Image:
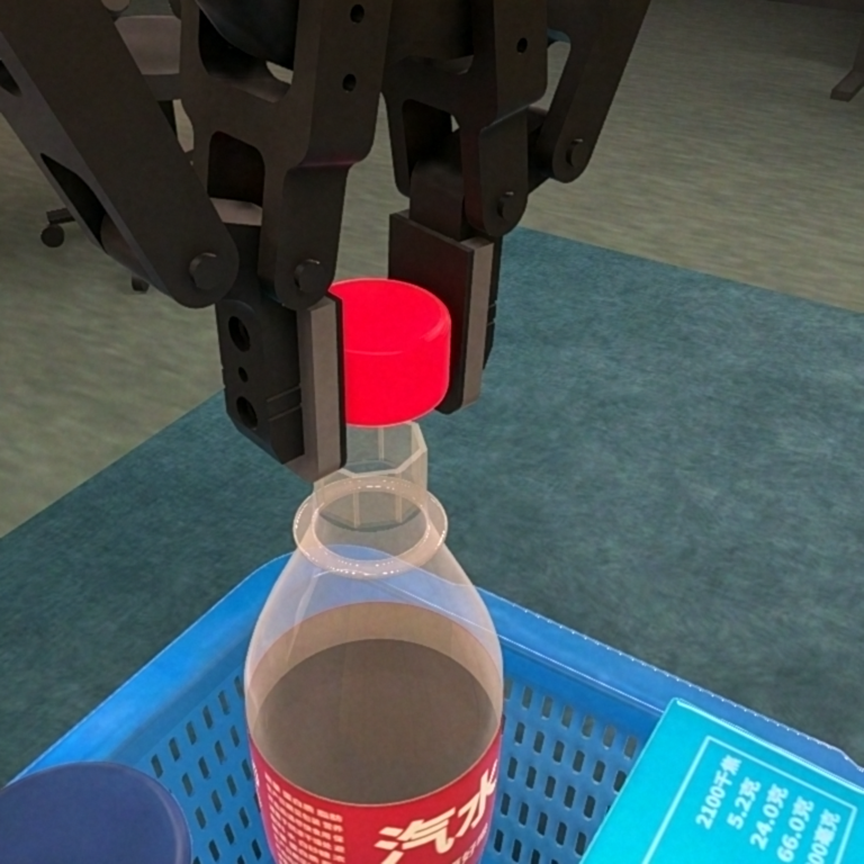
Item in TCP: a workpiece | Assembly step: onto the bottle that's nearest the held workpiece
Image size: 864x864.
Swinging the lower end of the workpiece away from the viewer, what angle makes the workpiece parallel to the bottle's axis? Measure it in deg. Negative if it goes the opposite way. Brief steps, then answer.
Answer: If it were straight, the workpiece would be seen about 58° from end-on
It's seen about 57° from end-on
Its upper end leans 58 - 57 = 1° toward the viewer, so its lower end points away from the viewer
Answer: -1
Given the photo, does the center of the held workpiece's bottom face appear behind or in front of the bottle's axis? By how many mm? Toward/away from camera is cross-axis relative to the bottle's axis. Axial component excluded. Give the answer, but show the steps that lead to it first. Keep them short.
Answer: Lower end at (373, 386), bottle at (368, 442)
Gap along the axis ≈ 12.4 mm
Pushed straight on, it lands at (374, 438)
Its miss has a component of 4.0 px away from the viewer
Scale that way ≈ 2.88 px/mm
Offset = 4.0 / 2.88 = 1.4 mm
Answer: behind, 1.4 mm
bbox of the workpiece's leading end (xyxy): [297, 348, 447, 429]
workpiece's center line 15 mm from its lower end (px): (372, 319)
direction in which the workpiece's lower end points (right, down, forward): [-0.02, 0.81, 0.59]
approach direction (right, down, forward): [-0.01, 0.82, 0.57]
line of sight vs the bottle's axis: 54°
